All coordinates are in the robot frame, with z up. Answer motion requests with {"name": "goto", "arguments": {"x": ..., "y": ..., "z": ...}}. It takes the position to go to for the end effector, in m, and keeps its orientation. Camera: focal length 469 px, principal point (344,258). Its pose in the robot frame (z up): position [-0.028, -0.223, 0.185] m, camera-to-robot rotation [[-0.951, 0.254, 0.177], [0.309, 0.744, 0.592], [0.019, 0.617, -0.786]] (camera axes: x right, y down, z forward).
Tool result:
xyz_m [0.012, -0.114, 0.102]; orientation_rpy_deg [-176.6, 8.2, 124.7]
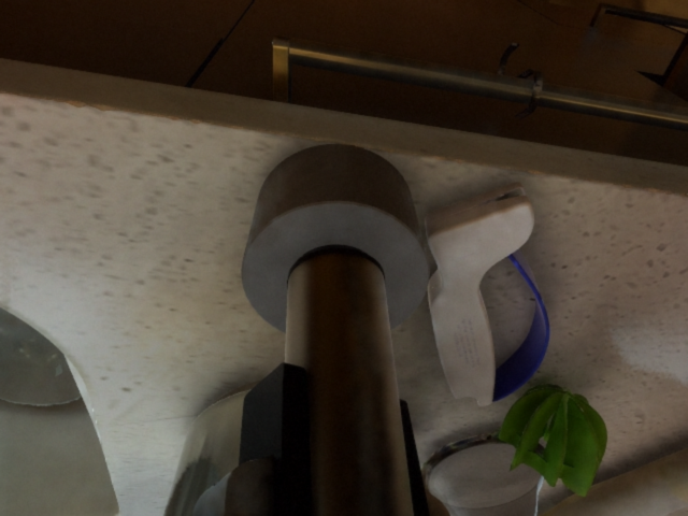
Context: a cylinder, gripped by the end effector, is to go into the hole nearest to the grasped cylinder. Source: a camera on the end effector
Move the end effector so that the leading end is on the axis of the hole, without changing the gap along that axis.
{"name": "goto", "arguments": {"x": 0.018, "y": -0.097, "z": 0.102}}
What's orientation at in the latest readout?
[-176.6, 8.2, 124.7]
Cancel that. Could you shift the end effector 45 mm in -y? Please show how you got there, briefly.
Now at [0.012, -0.114, 0.102]
Move by [0.000, -0.045, 0.000]
x: 0.012 + 0.000 = 0.012
y: -0.114 - 0.045 = -0.159
z: 0.102 + 0.000 = 0.102
Answer: {"name": "goto", "arguments": {"x": 0.012, "y": -0.159, "z": 0.102}}
